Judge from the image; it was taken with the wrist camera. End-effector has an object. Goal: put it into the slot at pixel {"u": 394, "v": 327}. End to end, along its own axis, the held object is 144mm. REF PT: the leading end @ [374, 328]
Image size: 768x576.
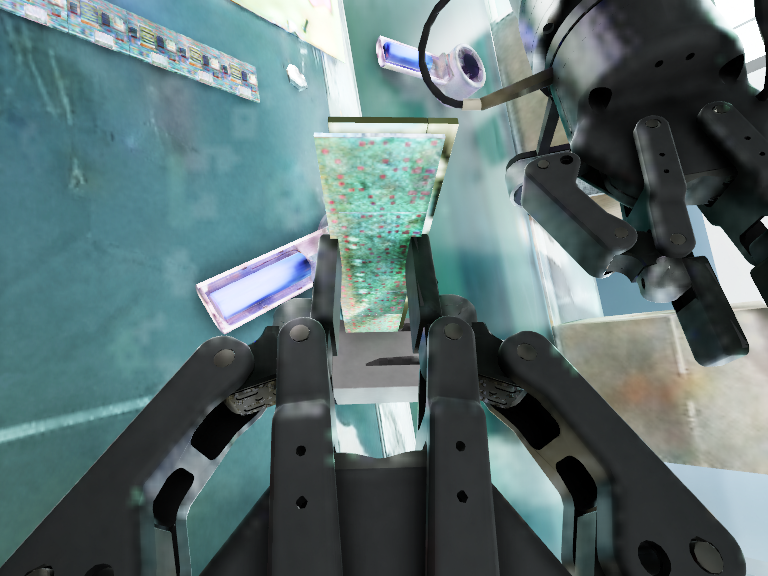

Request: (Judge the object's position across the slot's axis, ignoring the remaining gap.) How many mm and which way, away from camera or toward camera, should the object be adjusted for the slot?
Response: 2.7 mm away from the camera.

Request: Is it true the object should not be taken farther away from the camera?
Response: No

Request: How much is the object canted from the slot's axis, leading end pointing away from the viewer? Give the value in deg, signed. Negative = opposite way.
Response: 1.1
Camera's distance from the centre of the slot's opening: 21.5 cm
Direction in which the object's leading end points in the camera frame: [-0.04, 0.43, 0.90]
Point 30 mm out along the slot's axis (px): [398, 307]
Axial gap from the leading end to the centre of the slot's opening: 0.5 mm
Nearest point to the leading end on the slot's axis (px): [394, 327]
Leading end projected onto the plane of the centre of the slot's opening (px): [374, 329]
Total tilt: 1.1°
